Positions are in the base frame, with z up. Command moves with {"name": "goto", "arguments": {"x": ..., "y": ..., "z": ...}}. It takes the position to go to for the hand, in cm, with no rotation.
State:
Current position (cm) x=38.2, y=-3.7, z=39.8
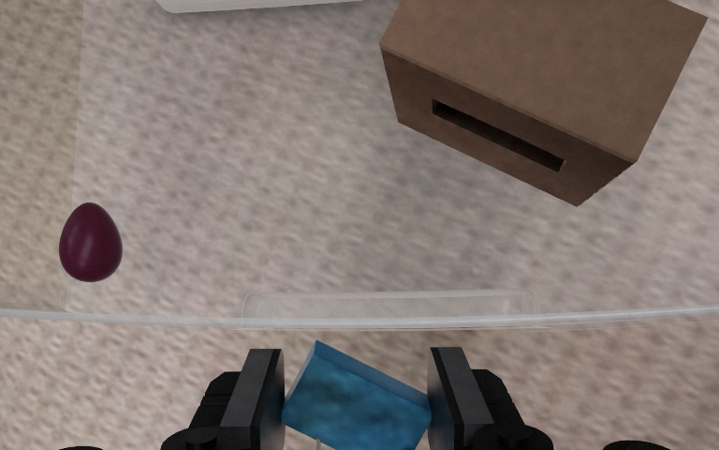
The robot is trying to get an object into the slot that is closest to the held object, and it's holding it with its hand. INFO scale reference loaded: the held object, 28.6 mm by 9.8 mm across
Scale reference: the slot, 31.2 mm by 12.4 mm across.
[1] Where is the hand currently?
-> x=38.2, y=-3.7, z=39.8
